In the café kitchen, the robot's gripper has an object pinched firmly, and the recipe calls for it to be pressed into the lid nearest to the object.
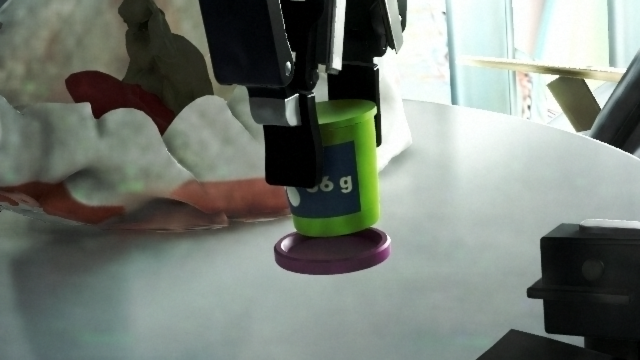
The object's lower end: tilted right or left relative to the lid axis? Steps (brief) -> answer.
Lower end at [337, 223]
30 mm back along its center line: [327, 152]
If it were straight, that would be at [332, 151]
The difference has a component of 4.9 px left
At about 2.48 px/mm, that's 4.9 / 2.48 = 2.0 mm
Its tail end leans asin(2.0 / 30) = 4° that way, so its lower end points right
So: right
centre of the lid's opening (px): [332, 241]
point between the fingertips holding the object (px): [328, 171]
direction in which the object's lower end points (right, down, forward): [0.14, 0.96, 0.23]
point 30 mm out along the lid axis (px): [326, 170]
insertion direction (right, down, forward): [0.07, 0.97, 0.24]
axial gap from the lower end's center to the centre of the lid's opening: 7.7 mm
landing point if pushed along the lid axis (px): [338, 241]
